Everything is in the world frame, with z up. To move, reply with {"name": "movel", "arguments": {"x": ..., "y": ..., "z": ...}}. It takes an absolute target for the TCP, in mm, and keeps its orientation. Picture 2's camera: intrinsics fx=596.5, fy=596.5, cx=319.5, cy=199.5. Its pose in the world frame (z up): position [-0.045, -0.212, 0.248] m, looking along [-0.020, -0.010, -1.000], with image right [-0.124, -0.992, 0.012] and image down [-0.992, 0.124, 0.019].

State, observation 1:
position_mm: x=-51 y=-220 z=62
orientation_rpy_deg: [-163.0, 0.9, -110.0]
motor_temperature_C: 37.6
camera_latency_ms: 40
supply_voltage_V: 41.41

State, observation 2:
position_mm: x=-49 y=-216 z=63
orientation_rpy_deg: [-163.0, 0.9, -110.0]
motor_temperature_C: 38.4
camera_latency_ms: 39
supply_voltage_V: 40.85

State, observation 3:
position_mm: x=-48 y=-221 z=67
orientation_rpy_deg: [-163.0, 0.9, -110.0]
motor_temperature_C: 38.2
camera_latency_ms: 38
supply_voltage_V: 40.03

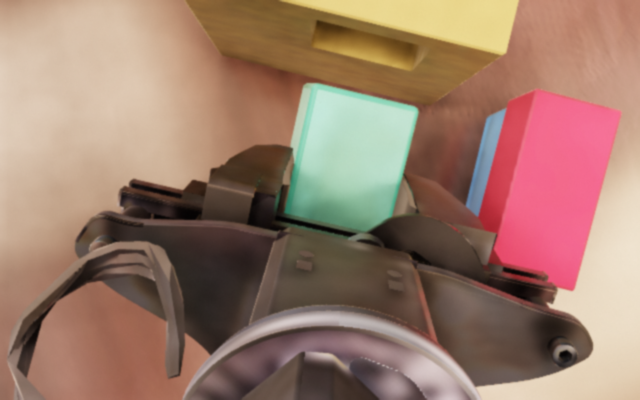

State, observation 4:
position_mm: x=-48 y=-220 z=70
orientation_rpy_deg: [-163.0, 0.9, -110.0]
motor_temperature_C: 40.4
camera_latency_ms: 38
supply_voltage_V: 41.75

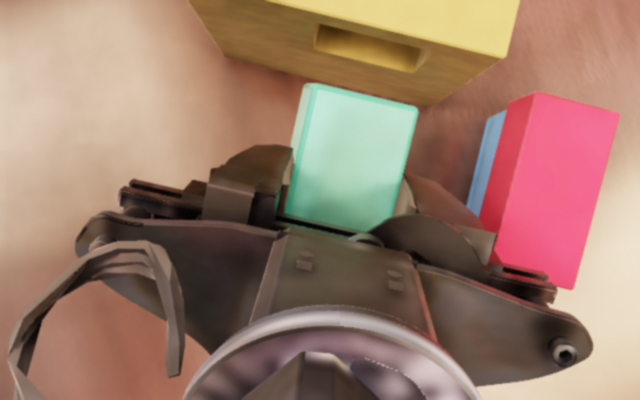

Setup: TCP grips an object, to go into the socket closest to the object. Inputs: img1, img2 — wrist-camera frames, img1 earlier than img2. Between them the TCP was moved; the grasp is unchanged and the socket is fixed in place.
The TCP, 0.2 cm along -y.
{"name": "movel", "arguments": {"x": -48, "y": -222, "z": 70}}

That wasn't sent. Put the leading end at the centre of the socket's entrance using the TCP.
{"name": "movel", "arguments": {"x": -34, "y": -225, "z": 61}}

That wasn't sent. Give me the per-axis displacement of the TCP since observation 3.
x=0 y=1 z=3

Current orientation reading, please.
[-163.0, 0.9, -110.0]
